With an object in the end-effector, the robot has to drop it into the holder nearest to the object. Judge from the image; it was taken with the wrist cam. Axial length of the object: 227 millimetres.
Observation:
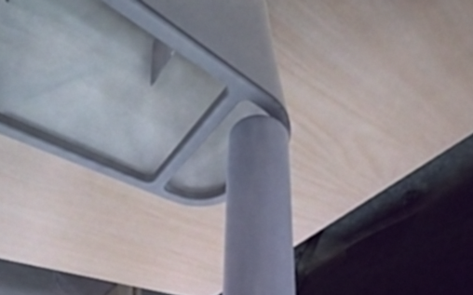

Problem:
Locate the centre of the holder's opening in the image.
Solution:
(223, 163)
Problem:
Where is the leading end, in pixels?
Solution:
(258, 137)
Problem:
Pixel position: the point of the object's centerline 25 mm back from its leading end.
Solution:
(258, 186)
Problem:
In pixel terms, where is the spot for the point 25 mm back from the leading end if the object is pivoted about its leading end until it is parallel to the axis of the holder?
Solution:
(264, 186)
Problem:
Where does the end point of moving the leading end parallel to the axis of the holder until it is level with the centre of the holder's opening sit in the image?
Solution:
(257, 127)
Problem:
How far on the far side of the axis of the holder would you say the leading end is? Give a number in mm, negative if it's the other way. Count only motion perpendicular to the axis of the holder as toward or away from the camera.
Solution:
-19.1
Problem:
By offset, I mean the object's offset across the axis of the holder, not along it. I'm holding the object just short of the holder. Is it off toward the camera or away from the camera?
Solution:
It's off toward the camera.
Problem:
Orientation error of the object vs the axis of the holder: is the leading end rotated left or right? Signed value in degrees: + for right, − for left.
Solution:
5
